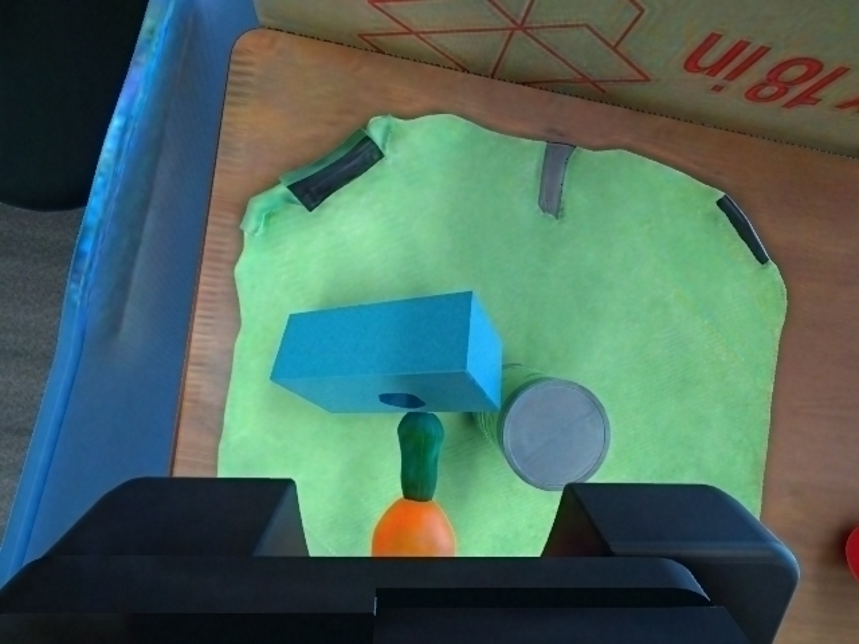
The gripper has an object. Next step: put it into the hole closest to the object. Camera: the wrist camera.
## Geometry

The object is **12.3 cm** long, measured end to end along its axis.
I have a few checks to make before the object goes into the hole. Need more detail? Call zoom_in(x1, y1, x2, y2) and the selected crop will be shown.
zoom_in(260, 320, 530, 590)
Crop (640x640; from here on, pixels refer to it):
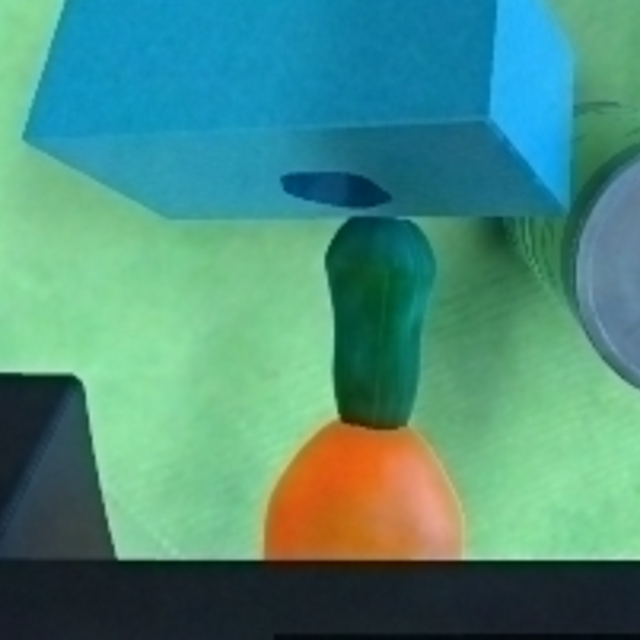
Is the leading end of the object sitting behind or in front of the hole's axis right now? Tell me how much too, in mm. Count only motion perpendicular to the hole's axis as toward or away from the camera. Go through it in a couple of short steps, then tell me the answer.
Leading end at (381, 216), hole at (336, 190)
Gap along the axis ≈ 5.7 mm
Pushed straight in, it lands at (386, 181)
Its miss has a component of 15.8 px toward the viewer
Scale that way ≈ 1.9 px/mm
Offset = 15.8 / 1.9 = 8.3 mm
Answer: 8.3 mm in front
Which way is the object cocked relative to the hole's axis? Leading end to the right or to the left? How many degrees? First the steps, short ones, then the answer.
Leading end at (381, 216)
30 mm back along its center line: (370, 422)
If it were straight, that would be at (355, 423)
The difference has a component of 16.6 px to the right
At about 6.89 px/mm, that's 16.6 / 6.89 = 2.4 mm
Its tail end leans asin(2.4 / 30) = 5° that way, so its leading end points to the left
Answer: 5° left
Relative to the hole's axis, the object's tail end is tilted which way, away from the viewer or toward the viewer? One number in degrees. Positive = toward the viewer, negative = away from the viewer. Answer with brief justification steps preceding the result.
If it were straight, the object would be seen about 74° from end-on
It's seen about 89° from end-on
Its tail end leans 89 - 74 = 15° away from the viewer, so its leading end points toward the viewer
Answer: -15
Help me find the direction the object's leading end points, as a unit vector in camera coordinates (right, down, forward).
[0.05, -0.97, 0.22]
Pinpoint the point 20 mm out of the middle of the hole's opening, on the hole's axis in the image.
(317, 313)
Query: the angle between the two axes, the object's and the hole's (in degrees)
16
